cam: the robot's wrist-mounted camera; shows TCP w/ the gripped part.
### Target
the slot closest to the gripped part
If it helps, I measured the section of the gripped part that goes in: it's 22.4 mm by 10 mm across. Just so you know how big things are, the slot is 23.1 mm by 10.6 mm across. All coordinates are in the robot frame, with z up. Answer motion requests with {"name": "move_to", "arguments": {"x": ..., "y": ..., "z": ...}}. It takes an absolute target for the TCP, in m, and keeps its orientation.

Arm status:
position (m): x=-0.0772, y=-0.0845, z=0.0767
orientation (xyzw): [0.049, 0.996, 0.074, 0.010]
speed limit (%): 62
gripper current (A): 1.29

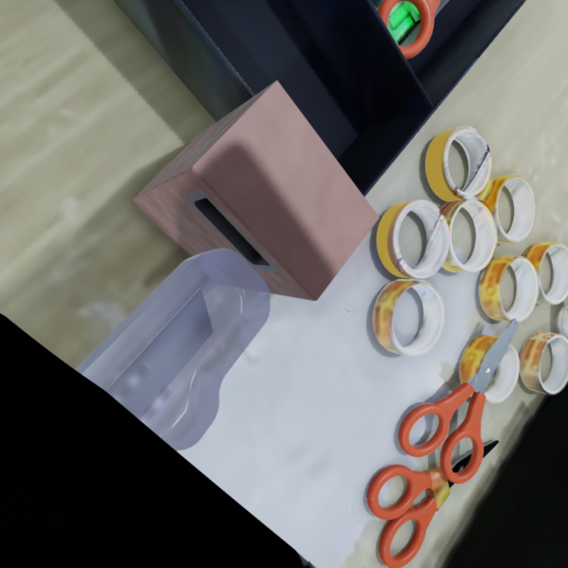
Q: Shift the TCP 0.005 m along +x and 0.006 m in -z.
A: {"name": "move_to", "arguments": {"x": -0.0722, "y": -0.0845, "z": 0.0707}}
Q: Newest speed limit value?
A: 62%
